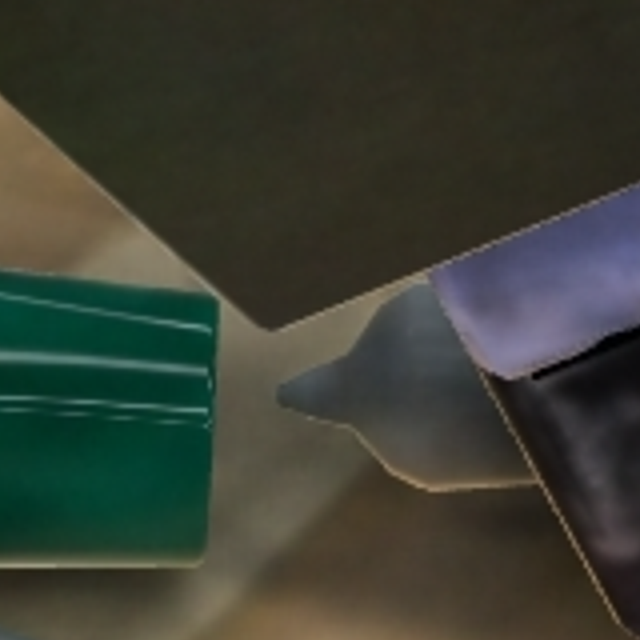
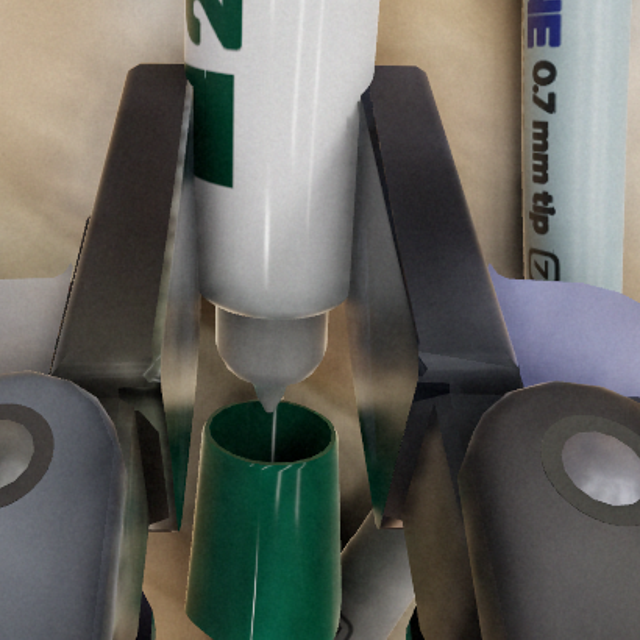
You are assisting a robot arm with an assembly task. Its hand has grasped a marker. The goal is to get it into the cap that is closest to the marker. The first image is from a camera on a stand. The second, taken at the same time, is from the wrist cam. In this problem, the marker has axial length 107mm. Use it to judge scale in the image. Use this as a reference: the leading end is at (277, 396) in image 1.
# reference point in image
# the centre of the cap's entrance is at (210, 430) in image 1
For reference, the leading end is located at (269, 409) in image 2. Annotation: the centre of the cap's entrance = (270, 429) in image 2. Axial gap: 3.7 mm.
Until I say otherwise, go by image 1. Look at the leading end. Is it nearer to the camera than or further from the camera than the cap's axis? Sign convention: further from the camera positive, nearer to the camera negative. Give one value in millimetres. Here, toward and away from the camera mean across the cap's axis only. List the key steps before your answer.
Image 1: leading end at (277, 396), cap at (210, 430)
Image 2: leading end at (269, 409), cap at (270, 429)
Let g be the gap along the axis, d the offset away from image 1's camera, and s the offset downward in image 1
s ≈ -2.1 mm
In image 1 it looks 3.7 mm out along the axis: 1.0 g - 0.01 d = 3.7
In image 2 it looks -0.3 mm across the axis (right is positive): -0.84 d + 0.54 s = -0.3
Solving: g = 3.7 mm, d = -1.0 mm
Answer: -1.0

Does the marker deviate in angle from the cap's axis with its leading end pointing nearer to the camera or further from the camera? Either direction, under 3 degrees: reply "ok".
Further

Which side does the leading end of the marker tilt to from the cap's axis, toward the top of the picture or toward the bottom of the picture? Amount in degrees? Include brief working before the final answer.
Leading end at (277, 396)
10 mm back along its center line: (454, 382)
If it were straight, that would be at (454, 405)
The difference has a component of 22.0 px toward the top of the picture
At about 17.73 px/mm, that's 22.0 / 17.73 = 1.2 mm
Its rear end leans asin(1.2 / 10) = 7° that way, so its leading end points toward the bottom of the picture
Answer: Down, 7 degrees
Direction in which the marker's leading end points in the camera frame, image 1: [-0.99, 0.08, 0.08]
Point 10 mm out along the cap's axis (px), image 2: (274, 347)
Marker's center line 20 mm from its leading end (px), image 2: (276, 242)
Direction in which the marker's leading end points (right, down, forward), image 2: [-0.03, 0.94, 0.33]
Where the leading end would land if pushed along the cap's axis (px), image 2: (267, 440)
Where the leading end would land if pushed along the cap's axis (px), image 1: (212, 393)

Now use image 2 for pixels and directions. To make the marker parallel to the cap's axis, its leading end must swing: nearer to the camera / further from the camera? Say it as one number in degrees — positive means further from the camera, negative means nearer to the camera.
-8

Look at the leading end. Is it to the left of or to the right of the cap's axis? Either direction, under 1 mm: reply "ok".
ok

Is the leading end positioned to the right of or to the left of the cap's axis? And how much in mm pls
Left, 0.3 mm

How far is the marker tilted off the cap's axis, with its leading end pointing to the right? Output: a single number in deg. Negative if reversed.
0
